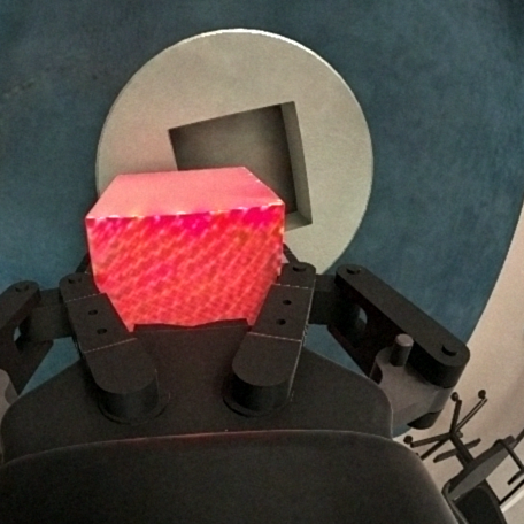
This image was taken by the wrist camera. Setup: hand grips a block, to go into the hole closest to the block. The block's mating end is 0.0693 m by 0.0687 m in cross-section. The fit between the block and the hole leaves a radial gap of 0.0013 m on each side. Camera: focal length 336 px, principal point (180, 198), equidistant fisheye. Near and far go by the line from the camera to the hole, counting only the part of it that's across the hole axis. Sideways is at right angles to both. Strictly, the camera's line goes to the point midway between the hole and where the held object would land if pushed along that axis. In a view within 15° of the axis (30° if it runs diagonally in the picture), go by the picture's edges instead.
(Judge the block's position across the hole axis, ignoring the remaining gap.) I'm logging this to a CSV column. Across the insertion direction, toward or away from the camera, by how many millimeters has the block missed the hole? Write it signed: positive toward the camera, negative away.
-14.2
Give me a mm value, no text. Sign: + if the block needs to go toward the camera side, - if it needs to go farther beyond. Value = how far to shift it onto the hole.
14.2
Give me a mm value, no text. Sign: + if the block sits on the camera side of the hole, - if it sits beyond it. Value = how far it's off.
-14.2
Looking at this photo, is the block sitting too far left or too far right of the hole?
It's sitting too far left.
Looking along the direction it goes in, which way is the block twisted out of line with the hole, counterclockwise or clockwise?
It's twisted 10.0° clockwise out of line.
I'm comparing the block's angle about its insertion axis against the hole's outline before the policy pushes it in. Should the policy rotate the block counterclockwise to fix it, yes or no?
Yes.
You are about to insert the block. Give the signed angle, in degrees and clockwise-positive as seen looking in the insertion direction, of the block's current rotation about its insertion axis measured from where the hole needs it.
+10.0°
